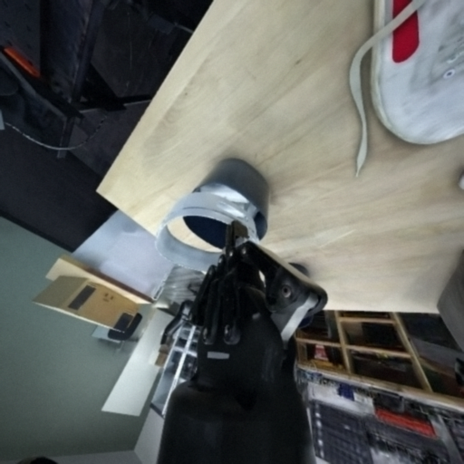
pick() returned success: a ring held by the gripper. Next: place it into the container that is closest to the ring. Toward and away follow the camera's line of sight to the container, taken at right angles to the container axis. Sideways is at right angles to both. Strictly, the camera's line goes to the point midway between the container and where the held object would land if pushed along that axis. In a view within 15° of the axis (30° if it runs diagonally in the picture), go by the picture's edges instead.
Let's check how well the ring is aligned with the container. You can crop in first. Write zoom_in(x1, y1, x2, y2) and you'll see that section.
zoom_in(130, 110, 320, 300)
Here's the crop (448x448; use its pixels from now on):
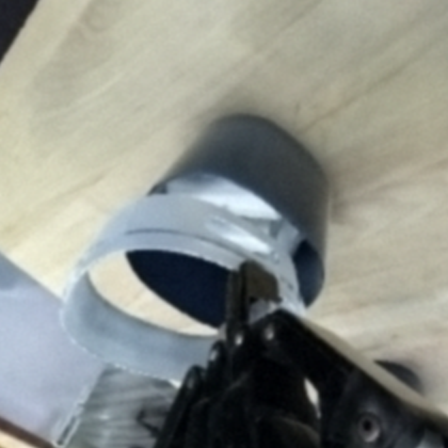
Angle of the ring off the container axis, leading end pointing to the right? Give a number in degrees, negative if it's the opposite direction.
-12
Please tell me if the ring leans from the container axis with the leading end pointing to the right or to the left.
Left
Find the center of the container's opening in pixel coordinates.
[219, 269]
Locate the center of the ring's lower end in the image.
[190, 280]
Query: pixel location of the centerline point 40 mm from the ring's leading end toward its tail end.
[182, 332]
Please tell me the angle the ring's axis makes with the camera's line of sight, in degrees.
50°
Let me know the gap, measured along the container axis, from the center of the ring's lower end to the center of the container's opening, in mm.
18.7 mm
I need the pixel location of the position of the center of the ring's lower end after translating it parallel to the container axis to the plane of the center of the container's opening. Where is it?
[199, 262]
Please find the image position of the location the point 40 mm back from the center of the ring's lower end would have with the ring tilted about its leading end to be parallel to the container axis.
[167, 328]
